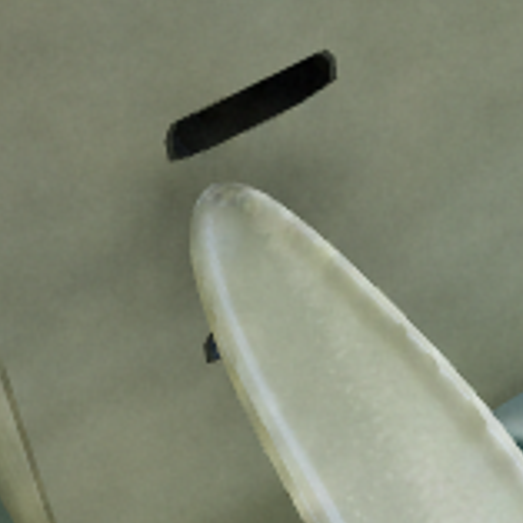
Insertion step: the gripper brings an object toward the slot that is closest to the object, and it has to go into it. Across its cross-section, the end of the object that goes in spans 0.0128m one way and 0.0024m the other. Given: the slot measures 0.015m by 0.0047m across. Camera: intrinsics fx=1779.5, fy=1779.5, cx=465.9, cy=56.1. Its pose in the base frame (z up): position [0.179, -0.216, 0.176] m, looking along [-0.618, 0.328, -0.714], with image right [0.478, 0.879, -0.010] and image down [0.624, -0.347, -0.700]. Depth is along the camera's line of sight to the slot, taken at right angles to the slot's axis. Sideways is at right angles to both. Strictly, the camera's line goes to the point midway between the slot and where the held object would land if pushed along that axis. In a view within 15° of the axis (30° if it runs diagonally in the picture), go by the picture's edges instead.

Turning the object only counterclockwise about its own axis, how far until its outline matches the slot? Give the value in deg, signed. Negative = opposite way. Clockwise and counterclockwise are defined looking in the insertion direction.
-8
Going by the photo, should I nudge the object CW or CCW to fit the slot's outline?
Nudge it 8° CW.
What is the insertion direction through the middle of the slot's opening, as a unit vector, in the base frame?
[-0.99, -0.12, 0.00]
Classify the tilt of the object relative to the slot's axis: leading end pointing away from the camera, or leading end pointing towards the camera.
Away
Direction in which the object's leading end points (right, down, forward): [-0.44, -0.48, 0.76]
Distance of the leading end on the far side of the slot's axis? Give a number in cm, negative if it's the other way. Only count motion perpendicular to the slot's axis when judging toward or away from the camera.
0.2
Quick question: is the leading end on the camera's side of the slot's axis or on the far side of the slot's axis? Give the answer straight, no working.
Far side
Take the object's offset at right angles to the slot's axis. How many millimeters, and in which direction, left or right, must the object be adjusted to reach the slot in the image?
7 mm, right
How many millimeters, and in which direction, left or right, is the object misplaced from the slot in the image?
7 mm, left
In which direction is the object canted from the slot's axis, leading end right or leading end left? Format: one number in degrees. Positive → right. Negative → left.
4
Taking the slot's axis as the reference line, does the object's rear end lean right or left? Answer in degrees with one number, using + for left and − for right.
4
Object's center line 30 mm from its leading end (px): (357, 418)
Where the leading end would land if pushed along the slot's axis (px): (196, 169)
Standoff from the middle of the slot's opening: 0.3 cm
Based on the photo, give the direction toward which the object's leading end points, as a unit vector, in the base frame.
[-0.98, 0.02, -0.20]
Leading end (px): (212, 189)
